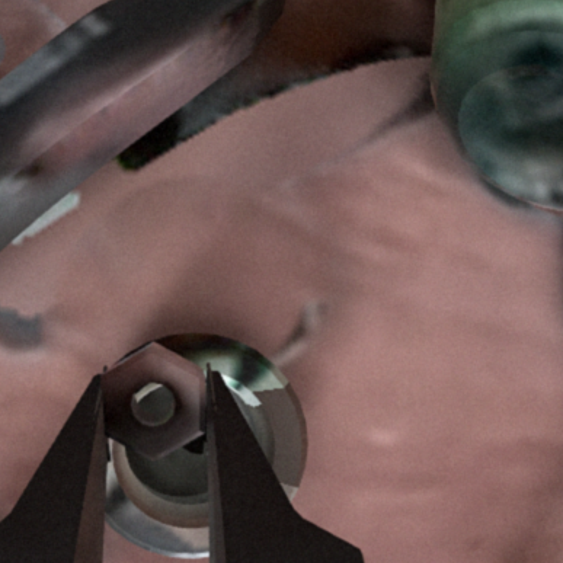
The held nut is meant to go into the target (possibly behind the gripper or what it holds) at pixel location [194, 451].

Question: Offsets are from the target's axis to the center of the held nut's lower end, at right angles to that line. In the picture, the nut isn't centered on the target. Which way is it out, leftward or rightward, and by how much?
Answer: Leftward, 6.2 mm

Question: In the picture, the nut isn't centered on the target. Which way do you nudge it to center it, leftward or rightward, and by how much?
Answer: Rightward, 6.2 mm

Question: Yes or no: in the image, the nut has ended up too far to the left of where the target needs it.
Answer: Yes

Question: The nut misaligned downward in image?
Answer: No

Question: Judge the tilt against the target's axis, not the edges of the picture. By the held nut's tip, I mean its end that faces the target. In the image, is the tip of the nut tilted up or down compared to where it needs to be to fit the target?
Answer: up
